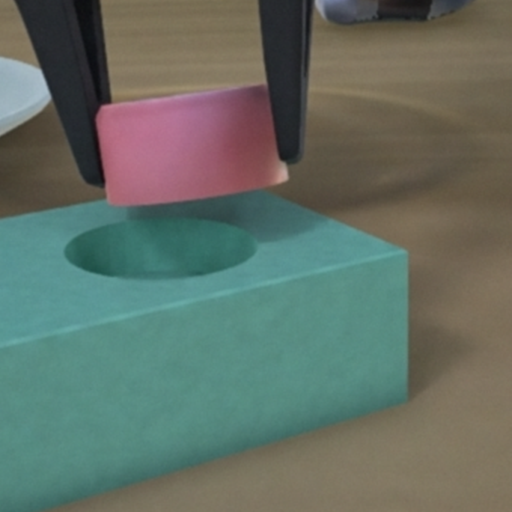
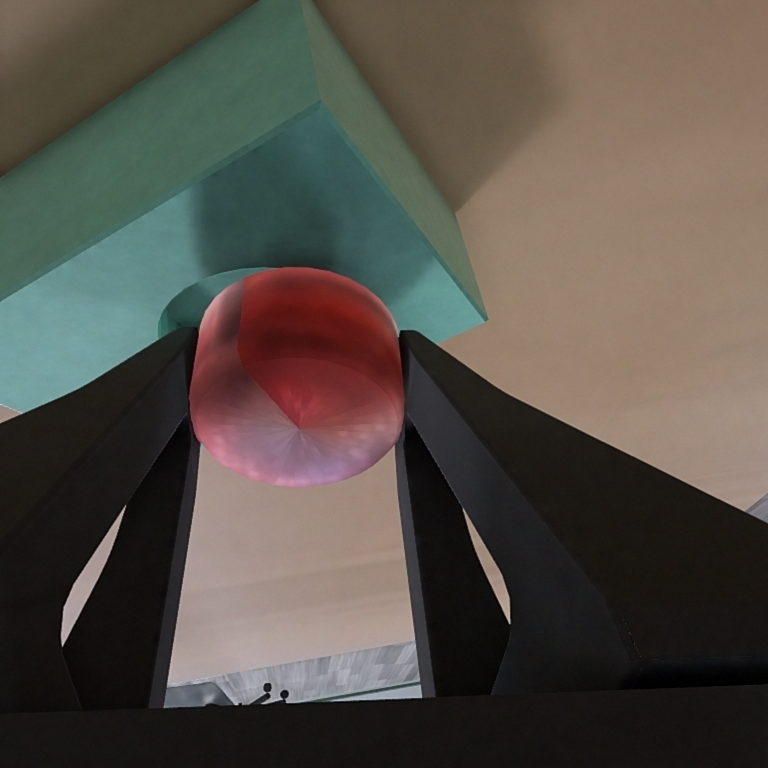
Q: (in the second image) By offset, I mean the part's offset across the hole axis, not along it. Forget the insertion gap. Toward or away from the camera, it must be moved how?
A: Away from the camera
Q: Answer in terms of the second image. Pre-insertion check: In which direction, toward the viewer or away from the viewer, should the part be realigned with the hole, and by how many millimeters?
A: Away from the viewer, 6.1 mm
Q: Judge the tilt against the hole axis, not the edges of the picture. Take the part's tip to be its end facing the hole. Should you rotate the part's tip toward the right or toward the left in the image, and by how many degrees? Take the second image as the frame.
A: Toward the left, 6°
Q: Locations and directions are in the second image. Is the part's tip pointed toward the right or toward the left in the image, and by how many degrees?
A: Toward the right, 6°
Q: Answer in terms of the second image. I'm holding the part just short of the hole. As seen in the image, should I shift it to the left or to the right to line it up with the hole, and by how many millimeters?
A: To the left, 6.6 mm
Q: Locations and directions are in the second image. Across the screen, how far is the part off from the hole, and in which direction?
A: 6.6 mm to the right
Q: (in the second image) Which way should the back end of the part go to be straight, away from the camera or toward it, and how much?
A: Away from the camera, 11 degrees.
